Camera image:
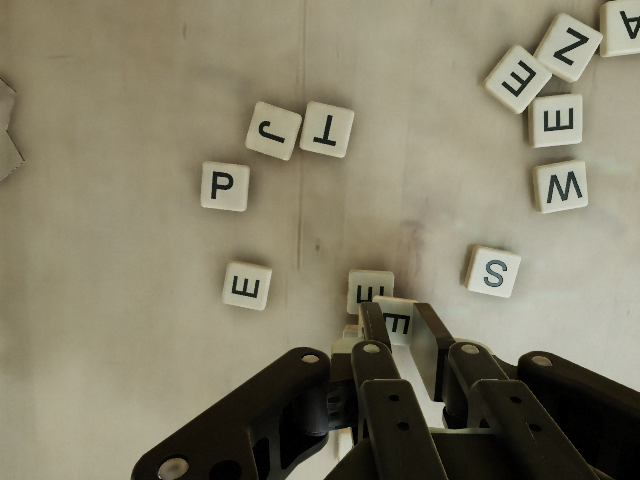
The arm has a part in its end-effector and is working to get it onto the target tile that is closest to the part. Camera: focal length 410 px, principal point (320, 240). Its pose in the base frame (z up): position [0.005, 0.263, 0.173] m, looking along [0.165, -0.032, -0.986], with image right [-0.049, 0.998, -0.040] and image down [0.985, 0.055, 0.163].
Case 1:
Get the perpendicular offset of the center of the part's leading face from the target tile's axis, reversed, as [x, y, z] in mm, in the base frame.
[-8.6, -9.2, 0.0]
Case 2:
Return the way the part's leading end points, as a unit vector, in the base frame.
[-0.03, -0.04, -1.00]
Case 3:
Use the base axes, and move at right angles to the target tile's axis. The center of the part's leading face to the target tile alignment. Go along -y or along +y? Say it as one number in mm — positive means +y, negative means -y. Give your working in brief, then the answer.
Move right ≈ -5.3 mm, along [-0.37, 0.93, 0.00]
Move farther from the camera ≈ -11.4 mm, along [0.93, 0.37, 0.00]
y: -5.3 × 0.93 + -11.4 × 0.37 = -9.1 mm
Answer: -9.1
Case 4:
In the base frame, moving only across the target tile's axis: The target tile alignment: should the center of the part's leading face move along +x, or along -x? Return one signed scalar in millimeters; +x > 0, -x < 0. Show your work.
Move right ≈ -5.3 mm, along [-0.37, 0.93, 0.00]
Move farther from the camera ≈ -11.4 mm, along [0.93, 0.37, 0.00]
x: -5.3 × -0.37 + -11.4 × 0.93 = -8.6 mm
Answer: -8.6
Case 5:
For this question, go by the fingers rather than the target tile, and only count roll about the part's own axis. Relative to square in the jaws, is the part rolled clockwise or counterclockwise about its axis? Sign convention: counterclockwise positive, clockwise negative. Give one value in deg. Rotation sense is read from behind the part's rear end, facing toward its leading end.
-6
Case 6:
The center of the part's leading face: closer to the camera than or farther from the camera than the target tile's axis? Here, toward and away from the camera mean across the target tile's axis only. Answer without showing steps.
farther
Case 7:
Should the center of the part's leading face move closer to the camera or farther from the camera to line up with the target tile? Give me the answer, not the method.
closer
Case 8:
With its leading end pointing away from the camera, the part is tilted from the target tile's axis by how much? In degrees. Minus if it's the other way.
-2
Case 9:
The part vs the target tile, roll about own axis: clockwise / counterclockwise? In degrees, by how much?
clockwise, 5°
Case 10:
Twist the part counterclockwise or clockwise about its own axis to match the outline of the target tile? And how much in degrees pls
counterclockwise, 5°
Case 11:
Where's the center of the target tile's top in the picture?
(370, 294)
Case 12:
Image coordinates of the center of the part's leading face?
(392, 319)
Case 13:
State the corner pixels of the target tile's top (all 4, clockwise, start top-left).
(349, 271), (395, 273), (391, 317), (346, 314)
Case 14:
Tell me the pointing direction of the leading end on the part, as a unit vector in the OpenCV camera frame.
[0.00, -0.19, 0.98]
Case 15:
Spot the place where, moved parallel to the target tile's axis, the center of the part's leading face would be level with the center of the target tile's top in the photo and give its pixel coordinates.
(390, 315)
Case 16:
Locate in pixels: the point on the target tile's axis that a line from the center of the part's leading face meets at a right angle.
(371, 297)
